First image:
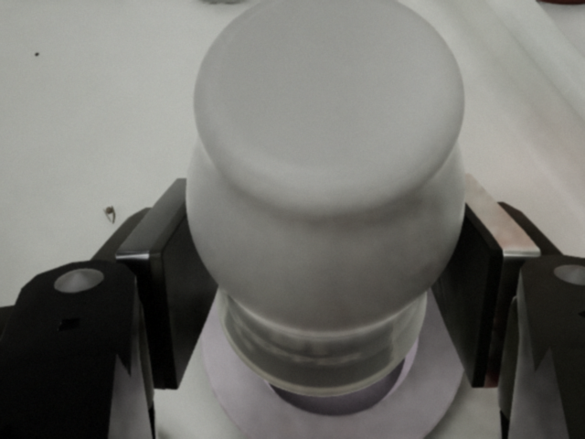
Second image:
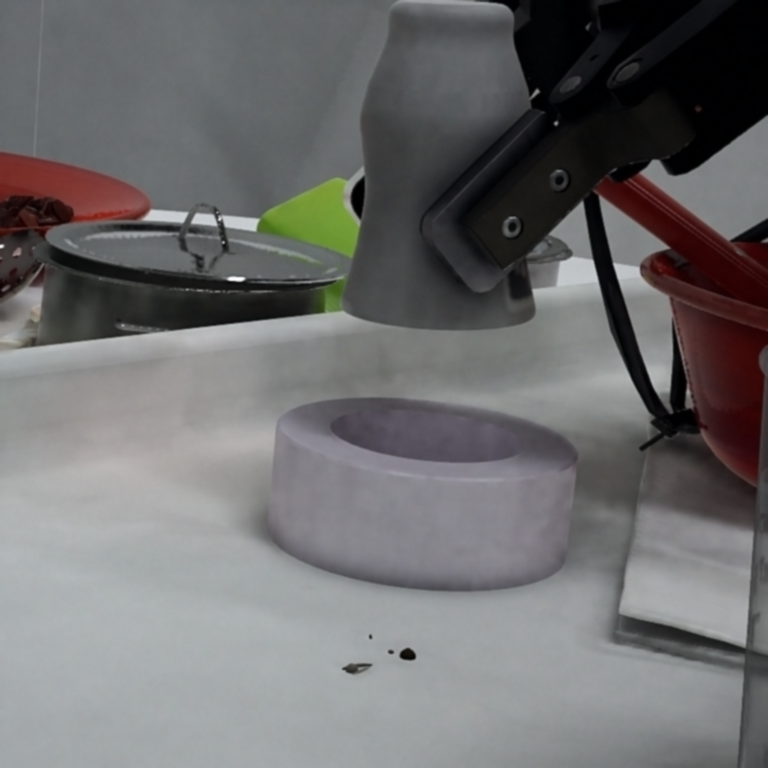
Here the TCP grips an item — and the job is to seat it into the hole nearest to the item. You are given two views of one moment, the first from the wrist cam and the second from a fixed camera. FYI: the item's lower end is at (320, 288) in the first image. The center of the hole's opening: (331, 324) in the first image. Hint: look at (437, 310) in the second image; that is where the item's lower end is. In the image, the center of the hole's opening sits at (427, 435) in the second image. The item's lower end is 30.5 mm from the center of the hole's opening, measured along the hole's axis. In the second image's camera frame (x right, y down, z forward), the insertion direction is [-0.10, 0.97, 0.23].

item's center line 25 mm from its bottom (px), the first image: (321, 244)
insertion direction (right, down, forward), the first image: [0.05, 0.37, 0.93]
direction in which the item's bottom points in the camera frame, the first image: [0.03, 0.42, 0.91]
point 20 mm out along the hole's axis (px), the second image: (436, 352)
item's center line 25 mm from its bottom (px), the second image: (442, 202)
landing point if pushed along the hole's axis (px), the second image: (424, 438)
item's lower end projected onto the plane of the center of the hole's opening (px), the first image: (320, 316)

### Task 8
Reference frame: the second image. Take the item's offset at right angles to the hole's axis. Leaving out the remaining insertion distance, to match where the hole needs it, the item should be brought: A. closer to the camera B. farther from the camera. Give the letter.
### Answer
B

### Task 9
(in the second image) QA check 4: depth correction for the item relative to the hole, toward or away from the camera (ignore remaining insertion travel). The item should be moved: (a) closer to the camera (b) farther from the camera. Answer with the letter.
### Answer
b

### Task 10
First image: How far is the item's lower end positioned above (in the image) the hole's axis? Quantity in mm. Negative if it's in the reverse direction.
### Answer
2.1

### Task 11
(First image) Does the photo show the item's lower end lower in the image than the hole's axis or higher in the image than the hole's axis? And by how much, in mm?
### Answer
higher, 2.1 mm
